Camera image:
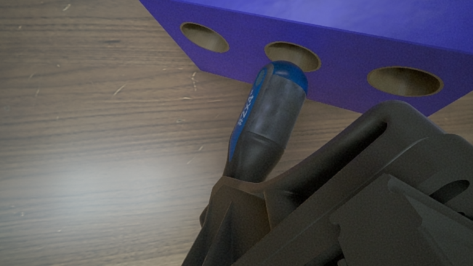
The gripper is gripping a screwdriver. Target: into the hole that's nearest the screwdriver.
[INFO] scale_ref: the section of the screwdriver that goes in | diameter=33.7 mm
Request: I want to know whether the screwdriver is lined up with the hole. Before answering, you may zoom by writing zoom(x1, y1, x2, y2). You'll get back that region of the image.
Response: zoom(190, 10, 430, 250)
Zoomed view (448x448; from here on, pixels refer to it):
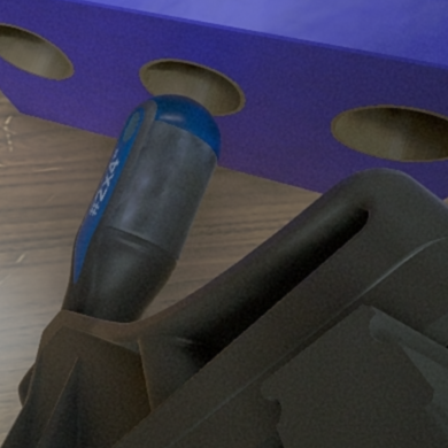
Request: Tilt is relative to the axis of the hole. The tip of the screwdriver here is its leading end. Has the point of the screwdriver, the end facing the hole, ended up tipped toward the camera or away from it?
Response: Away from it
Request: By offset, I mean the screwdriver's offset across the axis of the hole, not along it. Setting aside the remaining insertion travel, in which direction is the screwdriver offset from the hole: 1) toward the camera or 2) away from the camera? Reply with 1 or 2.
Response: 1
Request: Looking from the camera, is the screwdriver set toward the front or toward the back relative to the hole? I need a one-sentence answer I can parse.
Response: It is set toward the front.
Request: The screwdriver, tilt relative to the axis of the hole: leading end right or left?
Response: Right
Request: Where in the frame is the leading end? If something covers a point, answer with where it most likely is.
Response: (186, 105)
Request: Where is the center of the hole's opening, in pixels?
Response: (190, 89)
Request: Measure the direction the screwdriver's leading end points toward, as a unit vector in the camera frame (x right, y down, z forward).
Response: [0.39, -0.91, 0.16]
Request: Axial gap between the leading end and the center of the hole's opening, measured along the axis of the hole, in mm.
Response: 6.6 mm
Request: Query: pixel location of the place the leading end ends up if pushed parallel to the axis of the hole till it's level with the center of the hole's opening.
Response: (192, 87)
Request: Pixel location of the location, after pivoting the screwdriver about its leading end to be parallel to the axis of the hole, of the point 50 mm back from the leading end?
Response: (137, 240)
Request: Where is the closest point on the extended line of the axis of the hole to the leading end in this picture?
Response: (184, 106)
